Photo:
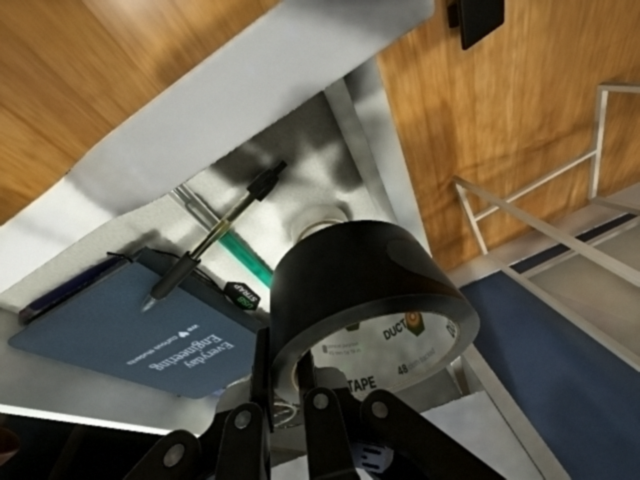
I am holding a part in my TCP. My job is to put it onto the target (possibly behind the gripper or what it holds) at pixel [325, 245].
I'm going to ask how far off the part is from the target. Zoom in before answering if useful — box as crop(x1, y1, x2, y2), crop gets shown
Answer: crop(200, 130, 480, 410)
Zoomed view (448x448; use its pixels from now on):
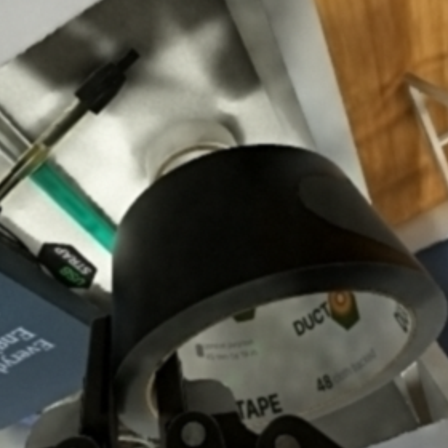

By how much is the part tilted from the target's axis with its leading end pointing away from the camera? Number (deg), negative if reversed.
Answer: -0.2
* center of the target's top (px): (200, 185)
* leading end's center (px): (237, 245)
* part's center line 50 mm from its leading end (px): (284, 375)
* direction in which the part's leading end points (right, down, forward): [-0.17, -0.62, 0.77]
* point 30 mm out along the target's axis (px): (214, 231)
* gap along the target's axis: 39 mm
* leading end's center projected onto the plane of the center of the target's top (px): (214, 183)
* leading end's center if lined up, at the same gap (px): (220, 247)
